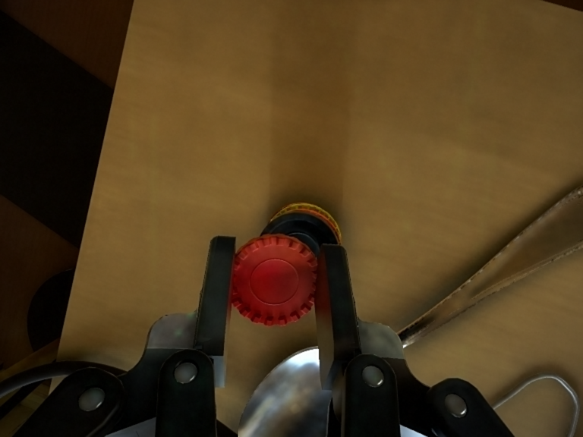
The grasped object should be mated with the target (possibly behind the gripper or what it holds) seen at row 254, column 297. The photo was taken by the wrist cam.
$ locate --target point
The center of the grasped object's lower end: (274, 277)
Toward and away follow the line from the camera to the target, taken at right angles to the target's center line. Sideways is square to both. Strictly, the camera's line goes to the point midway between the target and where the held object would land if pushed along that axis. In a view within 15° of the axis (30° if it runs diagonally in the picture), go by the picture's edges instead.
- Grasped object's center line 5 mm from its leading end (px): (274, 283)
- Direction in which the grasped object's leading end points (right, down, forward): [-0.08, -0.24, 0.97]
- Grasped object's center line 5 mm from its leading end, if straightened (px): (271, 282)

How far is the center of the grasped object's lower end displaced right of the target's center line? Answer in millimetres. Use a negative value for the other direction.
-3.7

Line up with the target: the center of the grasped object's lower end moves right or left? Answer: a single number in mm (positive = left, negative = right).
-3.7

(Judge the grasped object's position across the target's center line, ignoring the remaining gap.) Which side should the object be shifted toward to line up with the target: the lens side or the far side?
the lens side

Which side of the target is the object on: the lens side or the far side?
the far side

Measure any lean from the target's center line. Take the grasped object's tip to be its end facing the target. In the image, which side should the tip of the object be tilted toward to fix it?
Right
